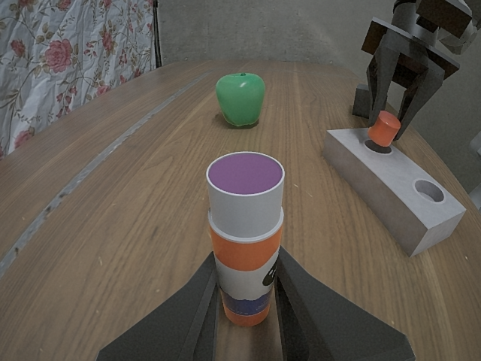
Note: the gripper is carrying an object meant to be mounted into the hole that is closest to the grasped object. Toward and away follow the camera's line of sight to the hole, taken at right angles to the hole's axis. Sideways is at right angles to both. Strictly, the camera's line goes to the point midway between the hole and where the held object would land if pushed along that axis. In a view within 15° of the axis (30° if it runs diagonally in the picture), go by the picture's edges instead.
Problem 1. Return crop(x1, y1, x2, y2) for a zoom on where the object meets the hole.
crop(330, 90, 430, 190)
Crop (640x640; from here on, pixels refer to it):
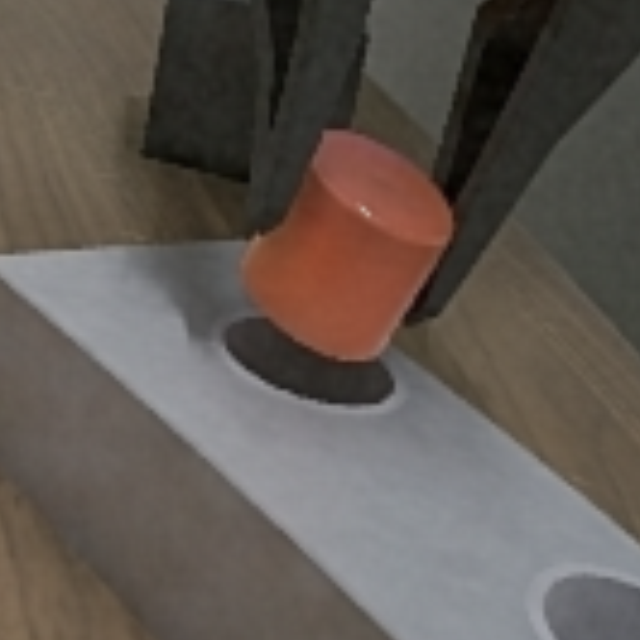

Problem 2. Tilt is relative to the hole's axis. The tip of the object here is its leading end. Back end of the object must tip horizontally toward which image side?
Left

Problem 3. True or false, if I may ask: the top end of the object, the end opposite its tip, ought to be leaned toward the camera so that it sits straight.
False

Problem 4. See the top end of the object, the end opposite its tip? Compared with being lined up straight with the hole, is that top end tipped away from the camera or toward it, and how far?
Toward the camera, 9.2 degrees.

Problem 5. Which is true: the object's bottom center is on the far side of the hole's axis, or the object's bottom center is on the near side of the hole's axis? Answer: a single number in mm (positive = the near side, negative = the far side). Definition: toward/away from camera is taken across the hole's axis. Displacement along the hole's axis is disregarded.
0.0
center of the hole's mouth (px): (309, 359)
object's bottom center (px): (313, 301)
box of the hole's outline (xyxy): [223, 316, 394, 406]
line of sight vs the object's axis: 60.5°
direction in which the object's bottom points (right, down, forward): [-0.10, 0.61, 0.78]
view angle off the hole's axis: 66.7°
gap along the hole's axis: 10.0 mm
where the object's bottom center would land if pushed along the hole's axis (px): (299, 356)
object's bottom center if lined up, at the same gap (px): (324, 305)
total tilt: 17.4°
